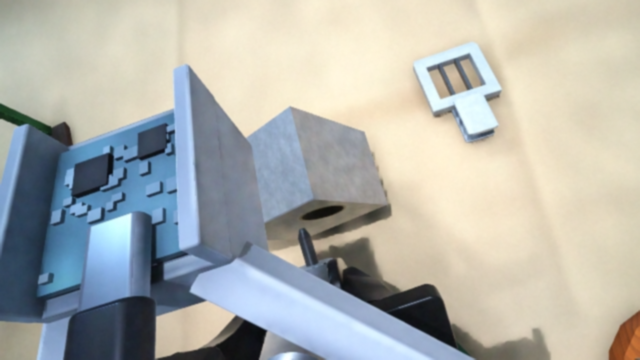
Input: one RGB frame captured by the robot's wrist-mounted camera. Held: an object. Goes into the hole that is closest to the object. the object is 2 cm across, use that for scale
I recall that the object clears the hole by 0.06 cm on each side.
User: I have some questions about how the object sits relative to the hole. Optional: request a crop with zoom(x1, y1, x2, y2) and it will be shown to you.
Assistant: zoom(230, 190, 400, 360)
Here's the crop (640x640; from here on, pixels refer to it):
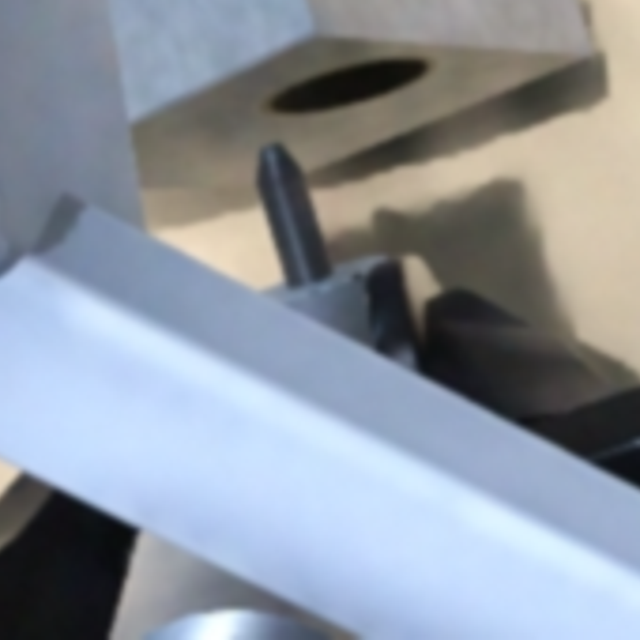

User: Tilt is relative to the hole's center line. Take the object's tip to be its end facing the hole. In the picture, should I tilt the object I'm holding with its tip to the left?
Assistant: No

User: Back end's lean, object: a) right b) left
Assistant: a

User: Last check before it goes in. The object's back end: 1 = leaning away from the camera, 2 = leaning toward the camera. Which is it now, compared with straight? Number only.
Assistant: 1

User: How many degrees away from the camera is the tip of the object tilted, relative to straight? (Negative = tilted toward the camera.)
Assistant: -12°

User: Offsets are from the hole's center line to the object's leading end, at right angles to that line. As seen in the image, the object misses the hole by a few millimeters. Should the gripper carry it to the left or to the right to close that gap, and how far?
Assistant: To the right, 11.6 mm

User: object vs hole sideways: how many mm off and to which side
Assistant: 11.6 mm, left

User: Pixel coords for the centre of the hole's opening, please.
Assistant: (349, 87)

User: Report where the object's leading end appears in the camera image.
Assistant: (269, 145)

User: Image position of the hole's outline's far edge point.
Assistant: (351, 104)

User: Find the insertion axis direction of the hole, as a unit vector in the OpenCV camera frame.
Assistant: [-0.24, -0.92, 0.31]

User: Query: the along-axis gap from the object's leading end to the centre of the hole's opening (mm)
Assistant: 5.8

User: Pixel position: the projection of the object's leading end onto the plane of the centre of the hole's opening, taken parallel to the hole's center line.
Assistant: (259, 101)

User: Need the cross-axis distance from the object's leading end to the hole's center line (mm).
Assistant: 12.5
